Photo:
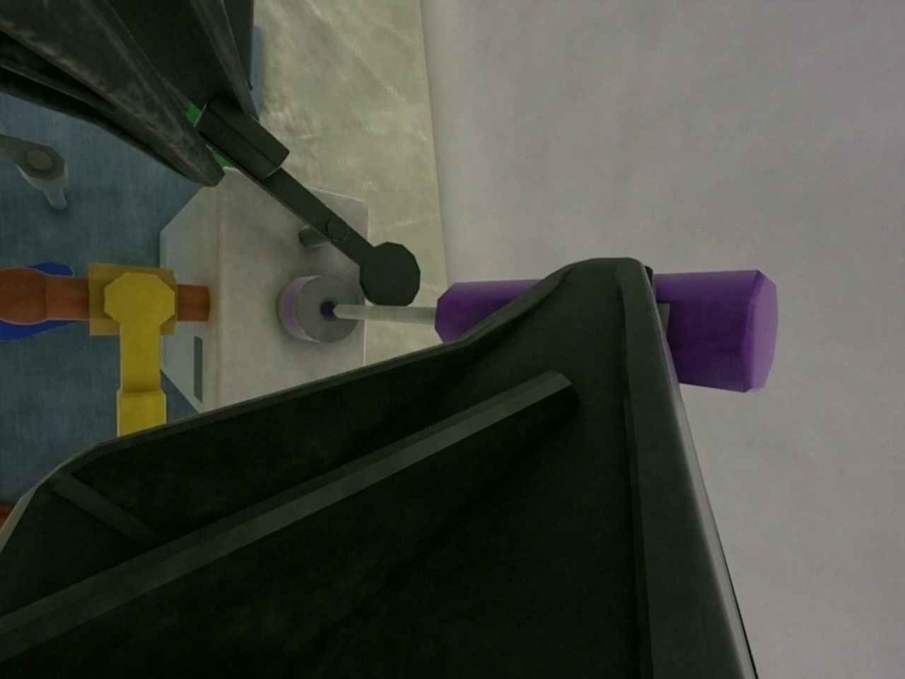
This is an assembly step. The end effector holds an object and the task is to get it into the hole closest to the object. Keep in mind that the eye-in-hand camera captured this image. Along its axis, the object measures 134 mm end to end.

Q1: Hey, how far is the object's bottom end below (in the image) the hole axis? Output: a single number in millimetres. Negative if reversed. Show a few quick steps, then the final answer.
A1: Leading end at (336, 311), hole at (329, 309)
Gap along the axis ≈ 10.8 mm
Pushed straight in, it lands at (324, 310)
Its miss has a component of 1.2 px down in the image
Scale that way ≈ 2.45 px/mm
Offset = 1.2 / 2.45 = 0.5 mm
Answer: 0.5
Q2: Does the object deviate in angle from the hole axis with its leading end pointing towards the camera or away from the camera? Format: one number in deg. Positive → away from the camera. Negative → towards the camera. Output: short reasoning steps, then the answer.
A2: Leading end at (336, 311)
50 mm back along its center line: (412, 315)
If it were straight, that would be at (410, 315)
The difference has a component of 1.6 px away from the camera
At about 2.77 px/mm, that's 1.6 / 2.77 = 0.6 mm
Its rear end leans asin(0.6 / 50) = 1° that way, so its leading end points towards the camera
Answer: -1
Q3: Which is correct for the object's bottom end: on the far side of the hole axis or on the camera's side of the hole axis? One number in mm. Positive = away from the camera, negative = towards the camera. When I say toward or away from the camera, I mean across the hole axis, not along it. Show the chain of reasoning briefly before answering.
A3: Leading end at (336, 311), hole at (329, 309)
Gap along the axis ≈ 10.8 mm
Pushed straight in, it lands at (324, 310)
Its miss has a component of 5.2 px towards the camera
Scale that way ≈ 2.34 px/mm
Offset = 5.2 / 2.34 = 2.2 mm
Answer: -2.2
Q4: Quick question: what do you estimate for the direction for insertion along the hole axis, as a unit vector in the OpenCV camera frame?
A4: [-0.66, -0.08, 0.75]
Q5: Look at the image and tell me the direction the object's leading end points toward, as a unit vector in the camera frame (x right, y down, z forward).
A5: [-0.67, -0.08, 0.74]
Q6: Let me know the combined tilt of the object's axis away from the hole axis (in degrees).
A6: 1
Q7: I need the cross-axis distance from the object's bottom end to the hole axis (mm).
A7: 2.3
